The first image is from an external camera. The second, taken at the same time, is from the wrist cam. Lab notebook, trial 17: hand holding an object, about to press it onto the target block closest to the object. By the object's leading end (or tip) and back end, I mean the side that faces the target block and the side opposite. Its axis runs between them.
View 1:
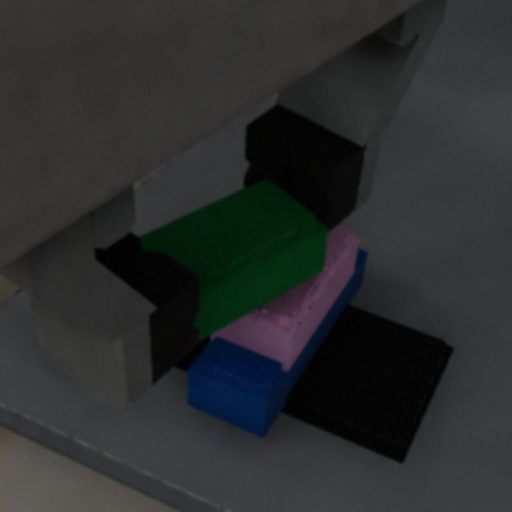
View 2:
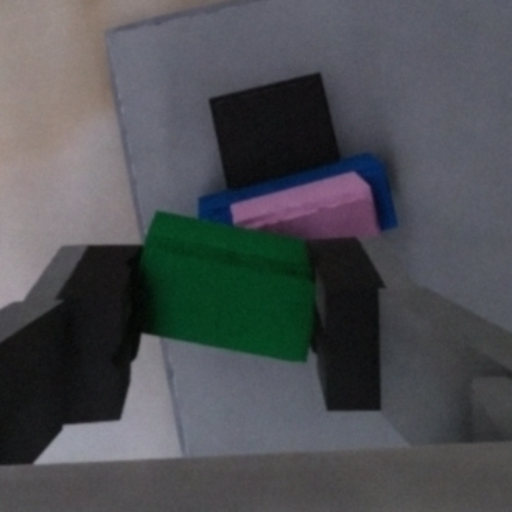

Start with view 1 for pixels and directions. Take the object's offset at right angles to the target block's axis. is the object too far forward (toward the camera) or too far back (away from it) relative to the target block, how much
too far forward, 15.6 mm
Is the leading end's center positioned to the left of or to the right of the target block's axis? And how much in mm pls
11.9 mm left
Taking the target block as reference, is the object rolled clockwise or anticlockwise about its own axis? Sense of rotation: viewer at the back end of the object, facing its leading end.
Clockwise
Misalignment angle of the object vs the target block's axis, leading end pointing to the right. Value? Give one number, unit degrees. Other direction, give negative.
2
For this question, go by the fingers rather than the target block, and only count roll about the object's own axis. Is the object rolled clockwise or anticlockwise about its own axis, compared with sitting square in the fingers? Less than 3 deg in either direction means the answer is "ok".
Clockwise
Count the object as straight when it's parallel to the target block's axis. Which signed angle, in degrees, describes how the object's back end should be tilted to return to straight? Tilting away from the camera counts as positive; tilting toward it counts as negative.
+3°
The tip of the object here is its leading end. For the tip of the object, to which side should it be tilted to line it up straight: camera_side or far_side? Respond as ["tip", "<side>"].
["tip", "camera_side"]
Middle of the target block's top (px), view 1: (291, 259)
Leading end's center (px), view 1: (221, 284)
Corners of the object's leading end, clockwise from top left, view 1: (111, 299), (266, 221), (324, 270), (167, 359)
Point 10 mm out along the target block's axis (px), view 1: (295, 217)
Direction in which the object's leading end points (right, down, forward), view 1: [-0.07, 0.74, 0.67]
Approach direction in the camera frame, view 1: [-0.10, 0.77, 0.63]
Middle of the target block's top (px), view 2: (313, 244)
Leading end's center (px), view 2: (225, 266)
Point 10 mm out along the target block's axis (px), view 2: (327, 271)
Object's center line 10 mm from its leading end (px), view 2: (226, 300)
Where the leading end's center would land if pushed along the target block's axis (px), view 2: (224, 249)
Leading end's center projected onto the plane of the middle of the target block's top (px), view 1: (220, 313)
